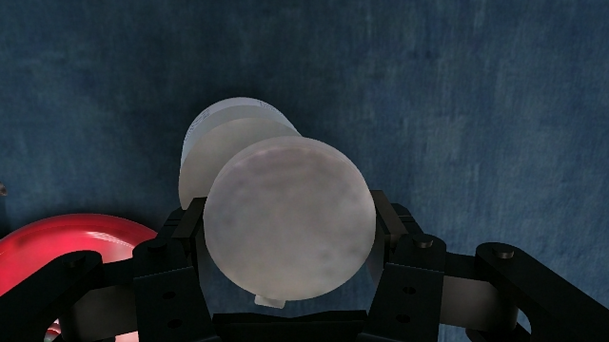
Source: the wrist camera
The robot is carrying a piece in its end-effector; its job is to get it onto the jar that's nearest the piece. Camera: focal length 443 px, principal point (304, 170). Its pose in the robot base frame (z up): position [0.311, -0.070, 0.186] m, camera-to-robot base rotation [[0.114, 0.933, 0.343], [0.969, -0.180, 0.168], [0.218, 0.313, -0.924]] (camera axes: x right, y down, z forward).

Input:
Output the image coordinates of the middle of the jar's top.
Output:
(252, 187)
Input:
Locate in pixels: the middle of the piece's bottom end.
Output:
(290, 214)
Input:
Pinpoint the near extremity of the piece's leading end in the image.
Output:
(262, 139)
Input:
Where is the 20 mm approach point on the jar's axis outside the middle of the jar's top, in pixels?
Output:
(259, 211)
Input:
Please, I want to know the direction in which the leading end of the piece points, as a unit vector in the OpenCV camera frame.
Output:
[-0.03, -0.35, 0.94]
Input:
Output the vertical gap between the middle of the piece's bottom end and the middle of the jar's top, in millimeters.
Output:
13.1 mm
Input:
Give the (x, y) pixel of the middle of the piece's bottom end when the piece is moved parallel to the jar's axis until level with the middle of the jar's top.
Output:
(283, 198)
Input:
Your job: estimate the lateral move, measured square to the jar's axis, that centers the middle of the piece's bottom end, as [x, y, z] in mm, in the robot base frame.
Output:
[-6.2, -9.8, 0.0]
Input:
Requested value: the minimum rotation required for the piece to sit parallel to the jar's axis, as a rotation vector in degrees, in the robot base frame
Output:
[-11, 0, 0]
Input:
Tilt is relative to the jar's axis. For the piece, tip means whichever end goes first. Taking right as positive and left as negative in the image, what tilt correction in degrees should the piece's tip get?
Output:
-11°
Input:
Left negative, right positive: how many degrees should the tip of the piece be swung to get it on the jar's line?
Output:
-11°
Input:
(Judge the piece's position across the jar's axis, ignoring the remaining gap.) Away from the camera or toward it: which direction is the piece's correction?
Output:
Toward the camera.
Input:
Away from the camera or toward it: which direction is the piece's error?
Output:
Away from the camera.
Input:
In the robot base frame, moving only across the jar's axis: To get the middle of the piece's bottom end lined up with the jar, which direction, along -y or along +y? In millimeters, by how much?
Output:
-y, 9.8 mm
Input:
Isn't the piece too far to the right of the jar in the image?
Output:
Yes
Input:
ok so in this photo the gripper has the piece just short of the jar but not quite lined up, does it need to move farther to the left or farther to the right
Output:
farther to the left
